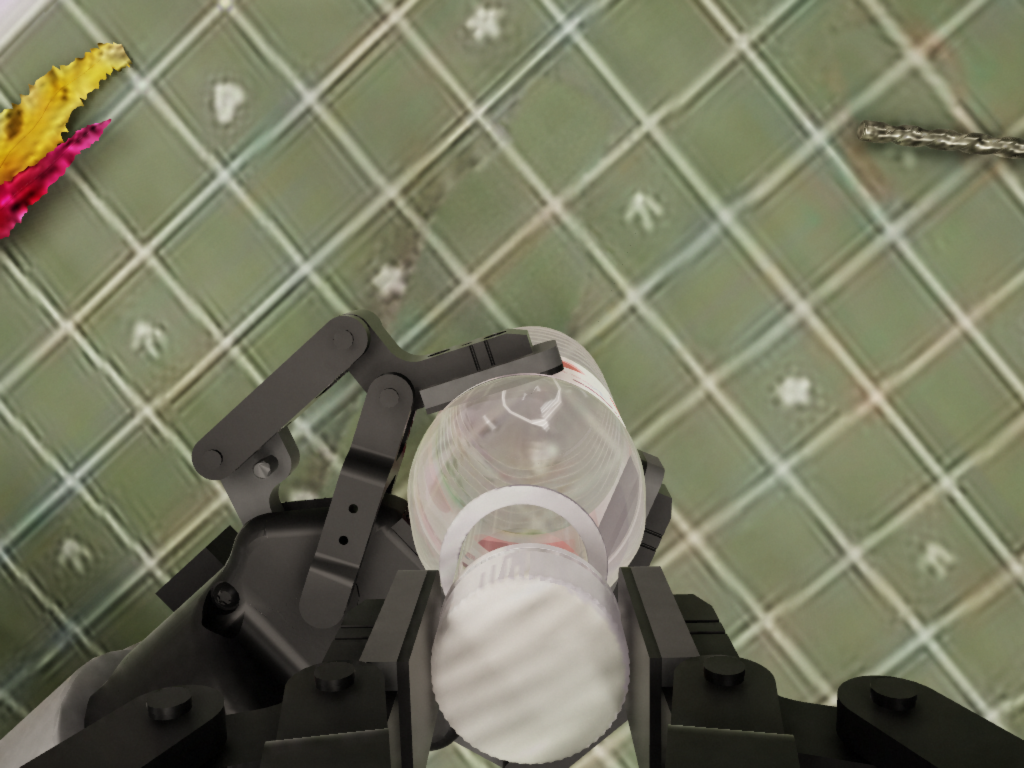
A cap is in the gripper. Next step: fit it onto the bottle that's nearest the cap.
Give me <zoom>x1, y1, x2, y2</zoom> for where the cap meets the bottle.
<zoom>260, 348, 680, 768</zoom>
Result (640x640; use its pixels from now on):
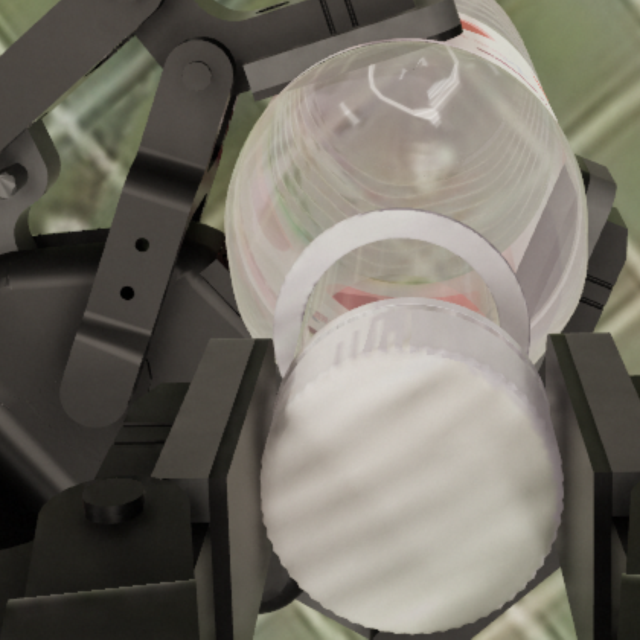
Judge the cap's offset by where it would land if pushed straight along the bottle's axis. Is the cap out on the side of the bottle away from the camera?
Yes
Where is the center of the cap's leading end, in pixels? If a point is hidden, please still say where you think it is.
(412, 430)
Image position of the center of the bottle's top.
(401, 335)
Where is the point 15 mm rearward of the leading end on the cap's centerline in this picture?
(411, 492)
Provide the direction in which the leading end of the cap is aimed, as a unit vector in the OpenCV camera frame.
[0.02, -0.15, 0.99]
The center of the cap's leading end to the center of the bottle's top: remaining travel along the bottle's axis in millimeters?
24 mm
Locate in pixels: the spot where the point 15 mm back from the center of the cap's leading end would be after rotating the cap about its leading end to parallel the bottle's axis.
(410, 492)
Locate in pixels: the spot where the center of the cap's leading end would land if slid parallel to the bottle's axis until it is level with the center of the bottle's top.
(413, 353)
